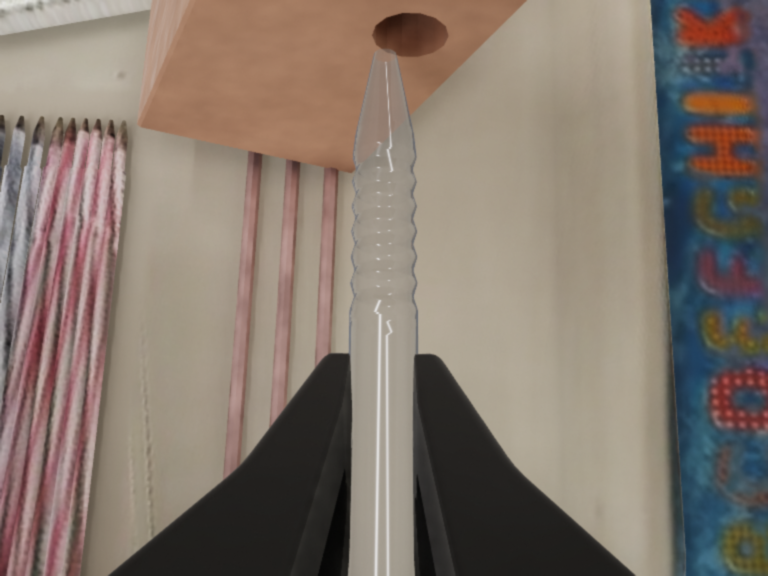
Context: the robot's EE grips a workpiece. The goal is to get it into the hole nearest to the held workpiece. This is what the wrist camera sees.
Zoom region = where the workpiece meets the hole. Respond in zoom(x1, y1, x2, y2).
zoom(270, 0, 550, 280)
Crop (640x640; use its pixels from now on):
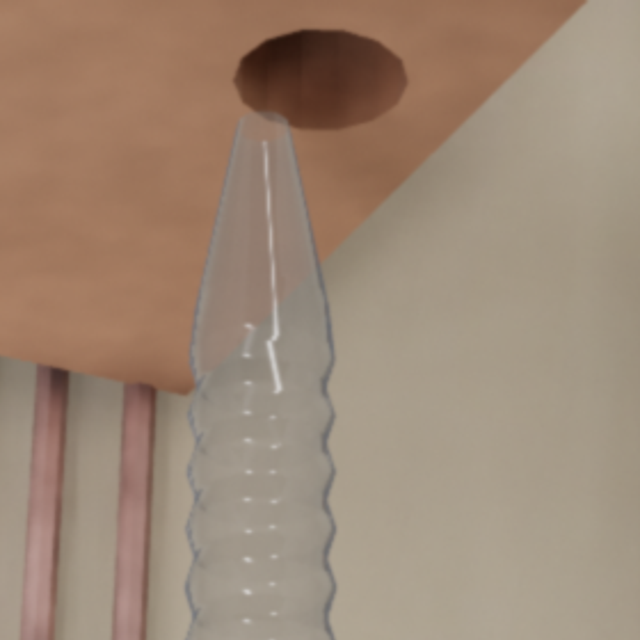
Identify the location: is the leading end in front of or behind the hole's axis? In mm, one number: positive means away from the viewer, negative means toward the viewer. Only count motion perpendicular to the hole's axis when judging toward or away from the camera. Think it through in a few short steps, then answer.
Leading end at (263, 126), hole at (320, 81)
Gap along the axis ≈ 2.5 mm
Pushed straight in, it lands at (263, 94)
Its miss has a component of 13.9 px away from the viewer
Scale that way ≈ 8.44 px/mm
Offset = 13.9 / 8.44 = 1.6 mm
Answer: +1.6
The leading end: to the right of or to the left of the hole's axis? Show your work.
Leading end at (263, 126), hole at (320, 81)
Gap along the axis ≈ 2.5 mm
Pushed straight in, it lands at (263, 94)
Its miss has a component of 56.6 px to the left
Scale that way ≈ 14.63 px/mm
Offset = 56.6 / 14.63 = 3.9 mm
Answer: Left
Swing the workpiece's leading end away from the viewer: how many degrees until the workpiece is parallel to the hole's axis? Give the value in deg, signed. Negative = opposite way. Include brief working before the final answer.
If it were straight, the workpiece would be seen about 57° from end-on
It's seen about 55° from end-on
Its back end leans 57 - 55 = 2° toward the viewer, so its leading end points away from the viewer
Answer: -2
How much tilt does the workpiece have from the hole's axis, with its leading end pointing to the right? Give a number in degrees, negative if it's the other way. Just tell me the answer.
-1
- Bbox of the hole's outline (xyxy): [234, 29, 407, 129]
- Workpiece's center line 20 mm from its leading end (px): (261, 387)
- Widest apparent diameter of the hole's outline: 173 px
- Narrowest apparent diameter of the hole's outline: 100 px
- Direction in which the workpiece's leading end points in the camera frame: [0.00, -0.94, 0.34]
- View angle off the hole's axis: 56°
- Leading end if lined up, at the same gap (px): (320, 113)
